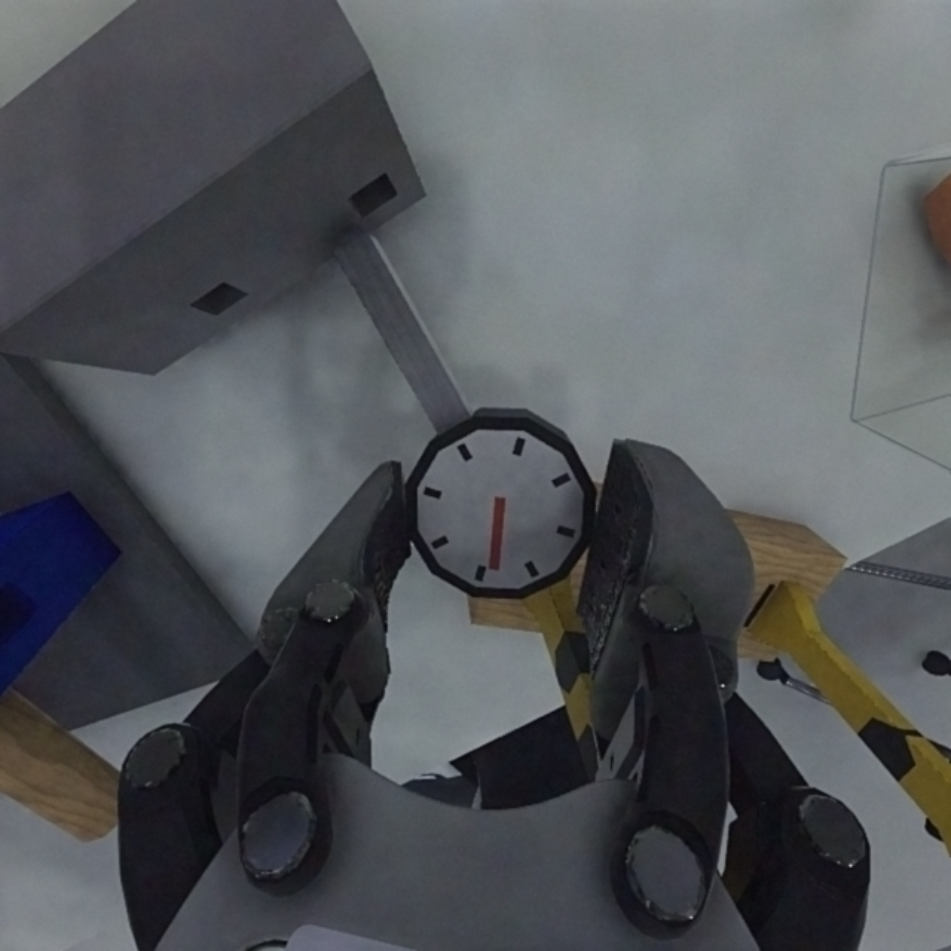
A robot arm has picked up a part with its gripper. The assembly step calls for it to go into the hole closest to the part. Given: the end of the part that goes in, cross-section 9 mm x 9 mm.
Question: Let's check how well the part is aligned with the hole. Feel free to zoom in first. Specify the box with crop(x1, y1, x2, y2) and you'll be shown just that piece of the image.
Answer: crop(260, 150, 480, 370)
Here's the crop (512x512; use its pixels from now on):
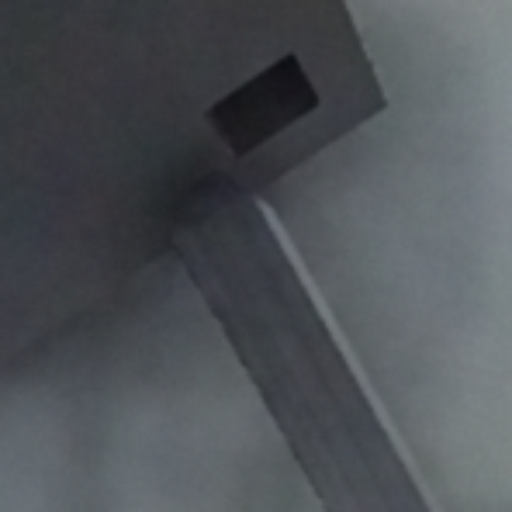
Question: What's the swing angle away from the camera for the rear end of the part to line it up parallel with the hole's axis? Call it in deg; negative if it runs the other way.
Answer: -8
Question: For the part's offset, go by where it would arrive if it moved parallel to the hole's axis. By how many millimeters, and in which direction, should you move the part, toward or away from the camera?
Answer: 5 mm toward the camera
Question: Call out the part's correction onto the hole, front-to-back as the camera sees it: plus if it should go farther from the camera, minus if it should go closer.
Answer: -5 mm
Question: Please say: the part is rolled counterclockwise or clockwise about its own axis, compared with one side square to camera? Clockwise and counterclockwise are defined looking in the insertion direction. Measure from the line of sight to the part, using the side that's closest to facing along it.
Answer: counterclockwise
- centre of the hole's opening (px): (263, 108)
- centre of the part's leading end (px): (202, 188)
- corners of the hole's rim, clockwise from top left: (201, 113), (292, 51), (321, 103), (237, 159)
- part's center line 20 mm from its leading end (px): (309, 375)
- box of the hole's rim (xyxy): [201, 51, 321, 159]
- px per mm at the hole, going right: 10.9
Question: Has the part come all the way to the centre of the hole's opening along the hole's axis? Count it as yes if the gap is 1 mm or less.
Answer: yes
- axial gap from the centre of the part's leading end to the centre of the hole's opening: 0 mm
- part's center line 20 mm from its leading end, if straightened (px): (304, 368)
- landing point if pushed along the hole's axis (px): (200, 183)
